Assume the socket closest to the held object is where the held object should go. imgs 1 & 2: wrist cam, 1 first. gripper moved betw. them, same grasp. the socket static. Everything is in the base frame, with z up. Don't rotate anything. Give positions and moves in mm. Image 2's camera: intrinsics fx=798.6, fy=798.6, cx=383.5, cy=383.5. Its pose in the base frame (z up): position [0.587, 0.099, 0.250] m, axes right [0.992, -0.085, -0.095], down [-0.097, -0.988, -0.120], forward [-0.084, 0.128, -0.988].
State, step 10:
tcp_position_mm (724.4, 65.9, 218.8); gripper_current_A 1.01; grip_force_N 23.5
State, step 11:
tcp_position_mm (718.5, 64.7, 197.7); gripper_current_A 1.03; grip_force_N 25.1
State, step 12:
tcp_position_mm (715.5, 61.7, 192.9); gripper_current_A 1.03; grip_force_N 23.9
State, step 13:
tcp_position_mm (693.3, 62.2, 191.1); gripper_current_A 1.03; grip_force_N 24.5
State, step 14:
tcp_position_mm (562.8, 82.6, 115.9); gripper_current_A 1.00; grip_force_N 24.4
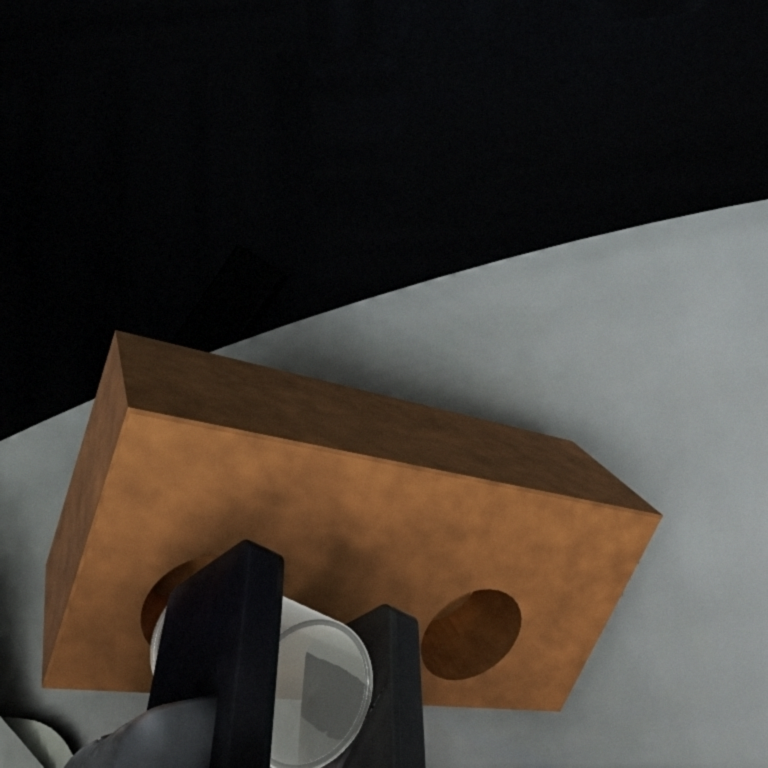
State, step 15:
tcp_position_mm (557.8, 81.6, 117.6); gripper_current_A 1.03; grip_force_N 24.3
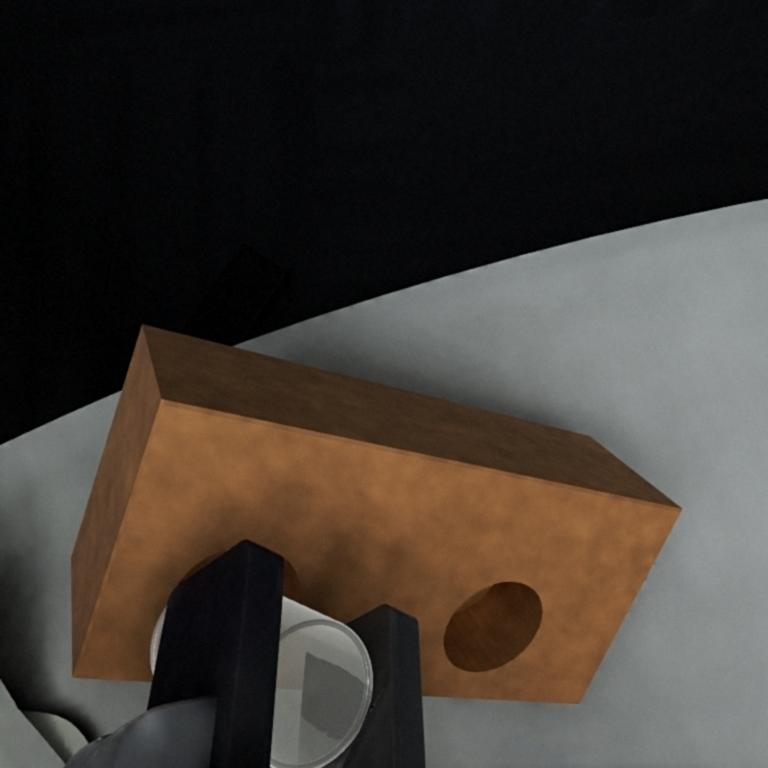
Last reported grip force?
24.3 N

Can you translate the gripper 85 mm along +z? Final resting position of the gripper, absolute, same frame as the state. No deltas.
(557.8, 81.6, 202.6)
